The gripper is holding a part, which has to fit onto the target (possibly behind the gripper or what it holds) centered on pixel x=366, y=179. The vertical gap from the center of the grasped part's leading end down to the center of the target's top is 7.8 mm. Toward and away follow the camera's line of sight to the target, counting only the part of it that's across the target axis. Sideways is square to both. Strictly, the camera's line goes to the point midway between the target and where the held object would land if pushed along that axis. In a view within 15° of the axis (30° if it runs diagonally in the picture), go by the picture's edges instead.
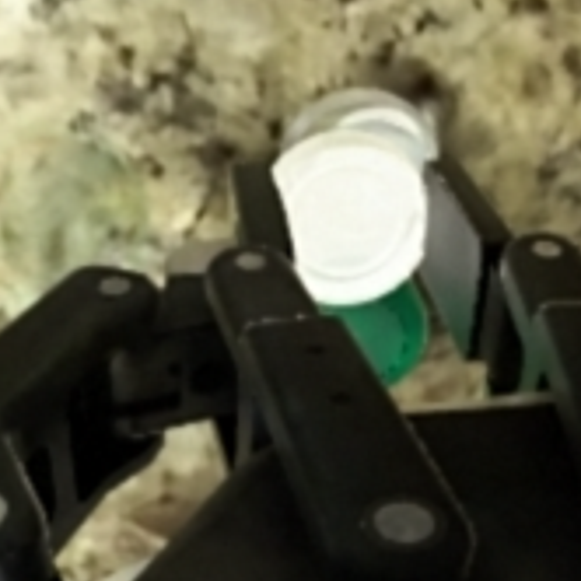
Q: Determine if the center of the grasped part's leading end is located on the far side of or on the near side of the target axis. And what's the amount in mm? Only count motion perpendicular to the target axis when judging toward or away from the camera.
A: 0.0 mm
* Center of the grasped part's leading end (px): (341, 211)
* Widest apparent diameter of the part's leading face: 170 px
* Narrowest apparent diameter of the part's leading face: 155 px
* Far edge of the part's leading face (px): (372, 280)
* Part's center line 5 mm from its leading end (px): (346, 222)
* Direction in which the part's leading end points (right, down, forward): [0.02, -0.31, 0.95]
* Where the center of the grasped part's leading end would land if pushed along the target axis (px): (334, 193)
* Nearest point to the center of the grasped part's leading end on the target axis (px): (374, 196)
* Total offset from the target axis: 6.8 mm
